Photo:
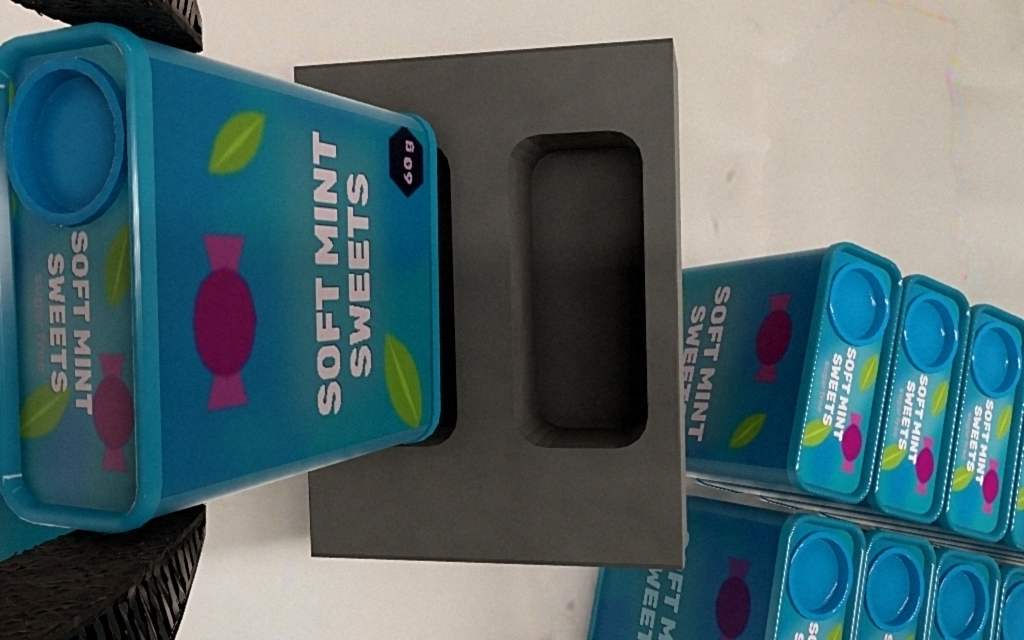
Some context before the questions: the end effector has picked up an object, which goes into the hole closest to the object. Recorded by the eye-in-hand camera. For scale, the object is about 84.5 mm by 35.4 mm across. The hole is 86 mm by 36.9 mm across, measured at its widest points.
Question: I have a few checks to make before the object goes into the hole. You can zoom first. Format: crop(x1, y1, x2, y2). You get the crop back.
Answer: crop(0, 30, 610, 640)
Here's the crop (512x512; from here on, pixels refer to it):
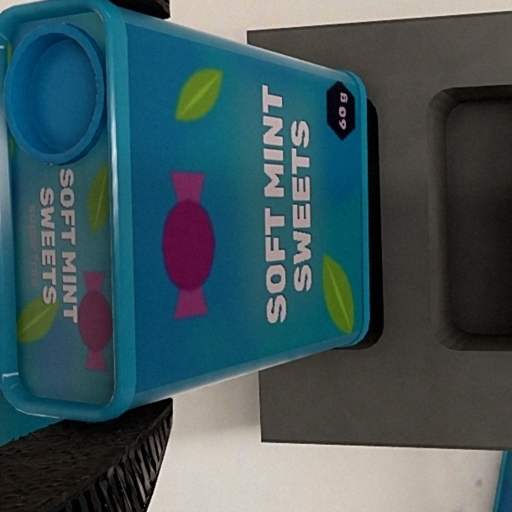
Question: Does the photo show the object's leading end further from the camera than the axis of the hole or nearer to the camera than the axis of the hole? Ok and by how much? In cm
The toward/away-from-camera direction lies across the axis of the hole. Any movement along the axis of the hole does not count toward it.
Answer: 0.39 cm nearer
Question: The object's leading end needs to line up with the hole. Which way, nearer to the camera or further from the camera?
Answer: Further
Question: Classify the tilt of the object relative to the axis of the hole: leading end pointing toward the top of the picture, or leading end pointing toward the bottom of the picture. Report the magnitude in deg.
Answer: 0.7° down
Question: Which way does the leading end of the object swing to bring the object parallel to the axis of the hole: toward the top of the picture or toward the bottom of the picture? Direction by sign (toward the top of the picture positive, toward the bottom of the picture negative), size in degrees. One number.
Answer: 0.7
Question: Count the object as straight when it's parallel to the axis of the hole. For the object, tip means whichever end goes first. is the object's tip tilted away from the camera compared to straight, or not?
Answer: no
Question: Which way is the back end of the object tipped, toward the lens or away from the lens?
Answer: Away from the lens
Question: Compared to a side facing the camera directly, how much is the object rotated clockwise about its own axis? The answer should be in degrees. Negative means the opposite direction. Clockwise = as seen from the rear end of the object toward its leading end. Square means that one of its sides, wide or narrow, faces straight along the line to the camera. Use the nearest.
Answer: -0.4
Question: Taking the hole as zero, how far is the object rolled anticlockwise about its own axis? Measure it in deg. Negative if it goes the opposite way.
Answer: -0.7
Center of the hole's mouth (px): (328, 223)
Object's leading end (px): (318, 209)
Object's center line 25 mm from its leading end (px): (270, 209)
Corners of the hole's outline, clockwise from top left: (272, 97), (377, 91), (384, 350), (280, 349)
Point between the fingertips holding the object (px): (181, 210)
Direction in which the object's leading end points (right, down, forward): [0.42, -0.04, 0.91]
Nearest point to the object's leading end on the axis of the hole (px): (307, 224)
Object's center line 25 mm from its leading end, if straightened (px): (288, 209)
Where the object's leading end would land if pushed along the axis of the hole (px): (338, 209)
